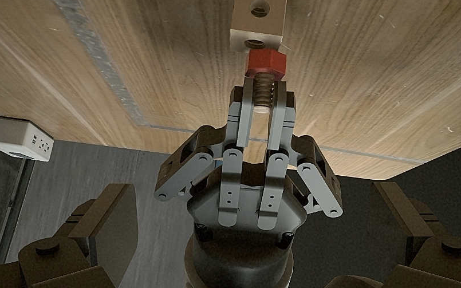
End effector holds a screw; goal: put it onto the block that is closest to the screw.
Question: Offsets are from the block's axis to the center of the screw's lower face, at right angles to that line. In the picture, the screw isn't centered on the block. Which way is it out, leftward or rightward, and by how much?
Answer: Rightward, 7.6 mm
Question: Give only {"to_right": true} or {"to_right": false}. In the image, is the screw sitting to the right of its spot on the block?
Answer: {"to_right": true}
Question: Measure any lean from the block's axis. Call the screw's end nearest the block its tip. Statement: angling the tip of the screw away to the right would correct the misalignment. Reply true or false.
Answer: true
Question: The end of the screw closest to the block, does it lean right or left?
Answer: It leans left.
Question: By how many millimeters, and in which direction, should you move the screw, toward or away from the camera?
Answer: 4.9 mm toward the camera
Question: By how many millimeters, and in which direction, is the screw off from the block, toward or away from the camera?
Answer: 4.9 mm away from the camera
